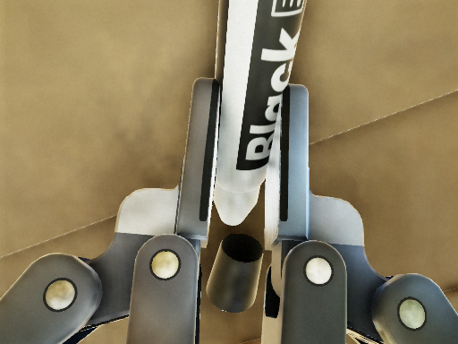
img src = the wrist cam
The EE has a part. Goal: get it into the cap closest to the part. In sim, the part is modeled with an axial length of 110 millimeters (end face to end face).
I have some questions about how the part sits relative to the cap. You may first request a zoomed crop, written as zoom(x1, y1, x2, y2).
zoom(100, 104, 340, 344)
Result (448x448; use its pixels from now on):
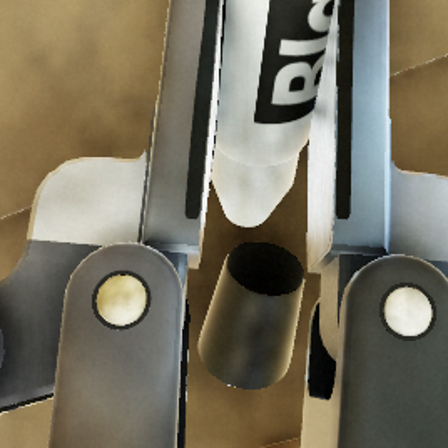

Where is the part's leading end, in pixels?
[246, 209]

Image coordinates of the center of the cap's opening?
[265, 268]

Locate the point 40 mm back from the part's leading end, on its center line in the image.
[272, 21]

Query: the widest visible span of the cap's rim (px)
78 px

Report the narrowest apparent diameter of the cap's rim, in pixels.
51 px

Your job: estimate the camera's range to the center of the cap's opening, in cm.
13.2 cm

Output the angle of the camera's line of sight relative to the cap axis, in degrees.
50 deg

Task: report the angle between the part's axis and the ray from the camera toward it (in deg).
41 deg

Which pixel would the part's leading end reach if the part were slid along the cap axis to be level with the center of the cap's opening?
[234, 263]

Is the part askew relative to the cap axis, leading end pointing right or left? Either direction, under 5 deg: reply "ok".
ok

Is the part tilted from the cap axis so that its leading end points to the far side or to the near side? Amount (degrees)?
Far side, 13 deg

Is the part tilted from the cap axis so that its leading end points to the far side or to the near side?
Far side
